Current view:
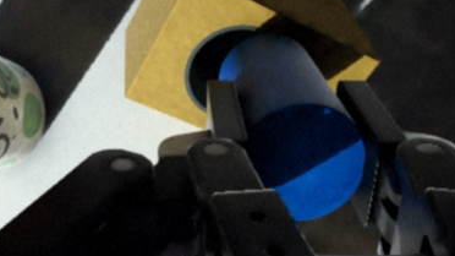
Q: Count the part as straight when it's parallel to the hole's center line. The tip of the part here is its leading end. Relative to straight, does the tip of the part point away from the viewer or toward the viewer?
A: away

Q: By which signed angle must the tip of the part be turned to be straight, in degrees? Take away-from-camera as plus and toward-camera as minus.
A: -11.3°

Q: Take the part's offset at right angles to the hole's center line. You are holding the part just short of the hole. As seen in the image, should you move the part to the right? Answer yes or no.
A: No

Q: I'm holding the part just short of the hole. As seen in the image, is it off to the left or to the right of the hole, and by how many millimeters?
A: To the right, 8 mm
